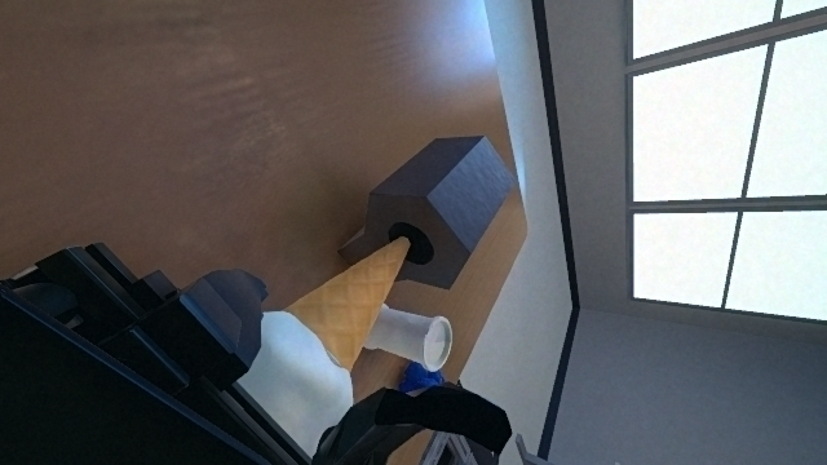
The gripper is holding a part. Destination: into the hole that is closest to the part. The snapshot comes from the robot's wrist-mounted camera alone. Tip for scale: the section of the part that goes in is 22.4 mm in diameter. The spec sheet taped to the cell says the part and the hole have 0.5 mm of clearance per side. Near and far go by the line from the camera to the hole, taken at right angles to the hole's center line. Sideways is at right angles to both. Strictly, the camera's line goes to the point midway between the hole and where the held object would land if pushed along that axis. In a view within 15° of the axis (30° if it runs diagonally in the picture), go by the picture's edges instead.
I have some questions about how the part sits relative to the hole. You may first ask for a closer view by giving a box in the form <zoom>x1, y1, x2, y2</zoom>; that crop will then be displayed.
<zoom>250, 140, 520, 410</zoom>
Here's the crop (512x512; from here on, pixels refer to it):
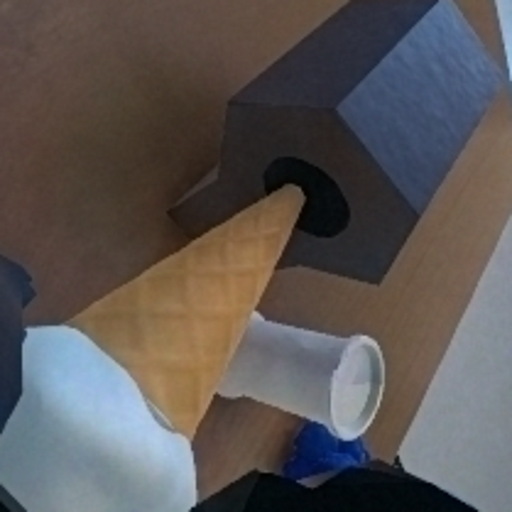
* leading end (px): (298, 190)
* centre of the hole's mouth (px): (305, 198)
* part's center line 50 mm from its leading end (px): (132, 376)
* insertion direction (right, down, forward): [0.51, -0.58, 0.64]
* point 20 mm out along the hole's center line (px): (255, 256)
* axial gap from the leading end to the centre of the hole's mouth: 4 mm
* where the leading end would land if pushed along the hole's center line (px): (306, 180)
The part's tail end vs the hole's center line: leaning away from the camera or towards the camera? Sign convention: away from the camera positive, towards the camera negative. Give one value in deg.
4
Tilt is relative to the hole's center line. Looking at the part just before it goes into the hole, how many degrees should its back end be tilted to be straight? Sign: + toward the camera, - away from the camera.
+4°
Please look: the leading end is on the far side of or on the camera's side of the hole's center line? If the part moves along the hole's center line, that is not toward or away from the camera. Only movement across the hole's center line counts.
camera's side
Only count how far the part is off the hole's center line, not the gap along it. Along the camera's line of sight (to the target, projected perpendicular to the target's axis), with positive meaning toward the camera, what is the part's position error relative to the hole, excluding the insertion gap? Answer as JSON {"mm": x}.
{"mm": 5}
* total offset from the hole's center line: 6 mm
